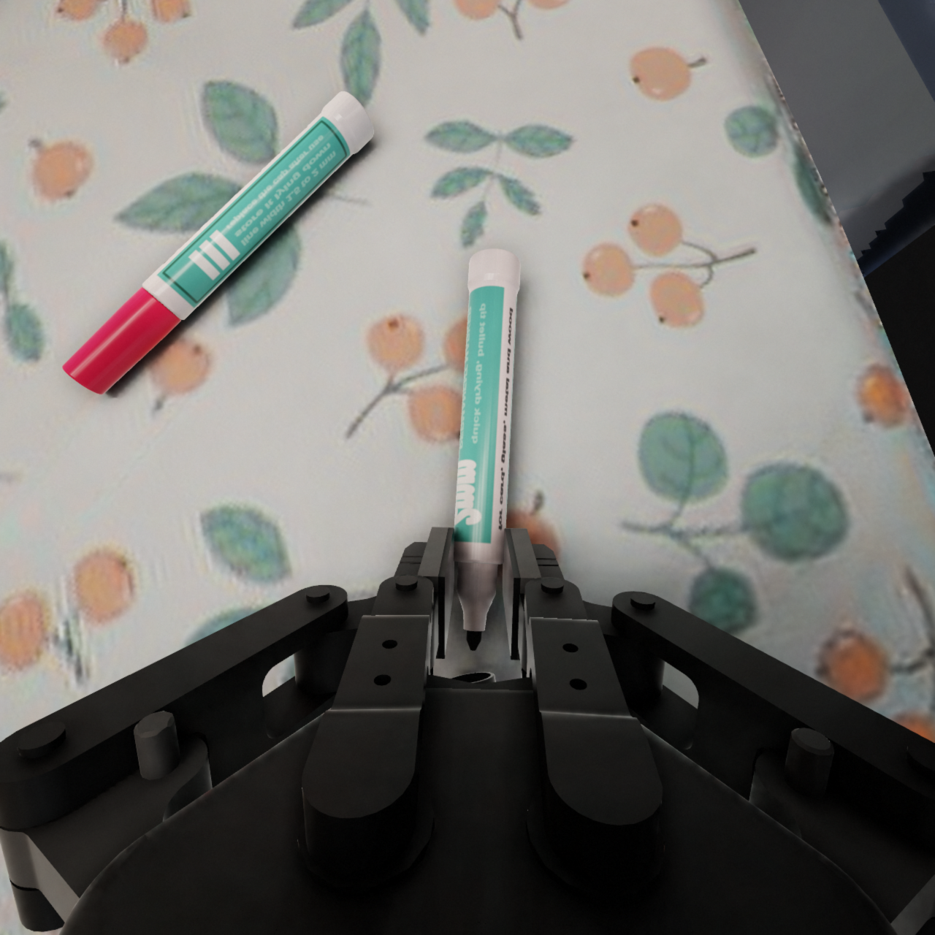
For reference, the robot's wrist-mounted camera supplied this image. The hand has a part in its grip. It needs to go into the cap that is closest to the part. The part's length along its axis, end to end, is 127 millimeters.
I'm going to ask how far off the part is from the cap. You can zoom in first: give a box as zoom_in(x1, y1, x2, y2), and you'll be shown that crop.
zoom_in(370, 540, 560, 730)
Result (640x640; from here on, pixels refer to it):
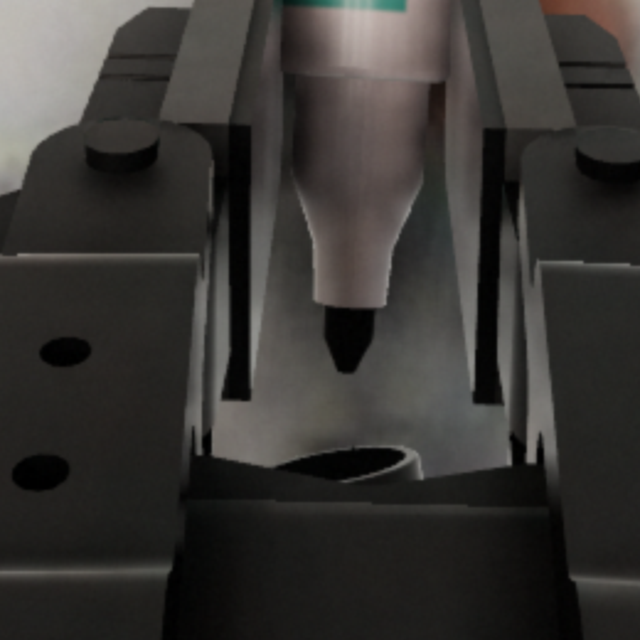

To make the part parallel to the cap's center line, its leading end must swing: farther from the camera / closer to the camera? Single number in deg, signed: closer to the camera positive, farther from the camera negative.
2.6

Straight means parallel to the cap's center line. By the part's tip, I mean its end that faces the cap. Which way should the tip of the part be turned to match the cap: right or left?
Right

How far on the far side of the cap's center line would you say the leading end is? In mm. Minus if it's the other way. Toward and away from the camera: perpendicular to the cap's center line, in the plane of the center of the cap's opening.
-0.3

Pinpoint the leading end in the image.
(346, 371)

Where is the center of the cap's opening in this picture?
(334, 466)

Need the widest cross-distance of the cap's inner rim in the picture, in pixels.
144 px

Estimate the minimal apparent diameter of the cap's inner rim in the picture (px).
30 px

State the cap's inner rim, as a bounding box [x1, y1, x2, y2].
[262, 447, 404, 485]

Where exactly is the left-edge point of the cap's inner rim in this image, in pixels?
(262, 477)

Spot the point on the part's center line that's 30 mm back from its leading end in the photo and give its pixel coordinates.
(365, 33)

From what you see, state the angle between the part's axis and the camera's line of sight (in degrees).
79.2°

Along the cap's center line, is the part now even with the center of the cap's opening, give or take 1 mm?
No

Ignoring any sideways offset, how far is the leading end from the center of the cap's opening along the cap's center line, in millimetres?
7.8 mm

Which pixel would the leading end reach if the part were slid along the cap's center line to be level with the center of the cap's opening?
(359, 462)
